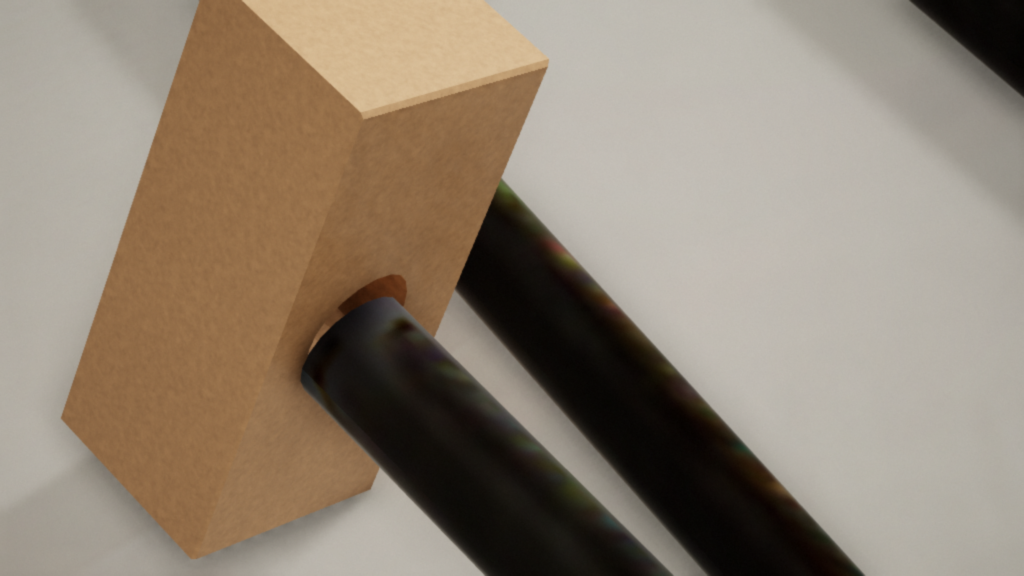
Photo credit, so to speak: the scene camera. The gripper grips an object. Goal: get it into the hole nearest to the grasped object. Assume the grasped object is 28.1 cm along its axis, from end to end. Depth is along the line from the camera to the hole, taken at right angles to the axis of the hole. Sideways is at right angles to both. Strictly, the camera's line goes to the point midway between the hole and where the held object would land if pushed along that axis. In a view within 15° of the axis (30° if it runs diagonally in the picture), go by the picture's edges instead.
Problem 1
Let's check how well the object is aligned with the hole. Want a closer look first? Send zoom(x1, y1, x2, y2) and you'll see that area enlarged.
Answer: zoom(180, 106, 650, 576)
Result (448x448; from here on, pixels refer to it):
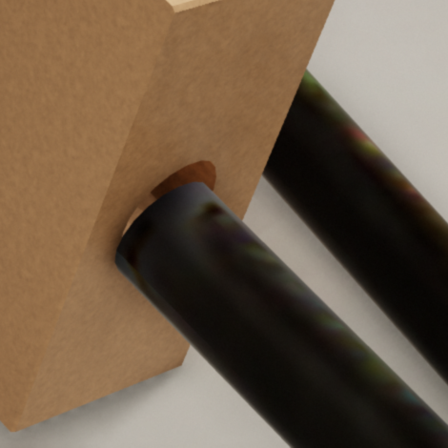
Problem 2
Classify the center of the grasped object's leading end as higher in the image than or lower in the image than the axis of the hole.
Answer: lower
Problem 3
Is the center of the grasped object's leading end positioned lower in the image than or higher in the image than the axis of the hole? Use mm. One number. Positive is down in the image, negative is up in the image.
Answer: 2.8
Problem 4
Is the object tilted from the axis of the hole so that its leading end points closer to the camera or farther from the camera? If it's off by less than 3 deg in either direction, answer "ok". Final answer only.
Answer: ok
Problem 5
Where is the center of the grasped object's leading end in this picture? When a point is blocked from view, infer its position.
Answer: [162, 227]
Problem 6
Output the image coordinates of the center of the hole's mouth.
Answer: [170, 209]
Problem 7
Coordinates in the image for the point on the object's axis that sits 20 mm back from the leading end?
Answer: [244, 310]
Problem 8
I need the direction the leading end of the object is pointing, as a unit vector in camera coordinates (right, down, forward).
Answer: [-0.64, -0.62, 0.45]
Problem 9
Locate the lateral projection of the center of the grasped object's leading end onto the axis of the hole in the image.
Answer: [175, 214]
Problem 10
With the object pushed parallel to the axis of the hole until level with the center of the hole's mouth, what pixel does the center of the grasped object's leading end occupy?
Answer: [157, 222]
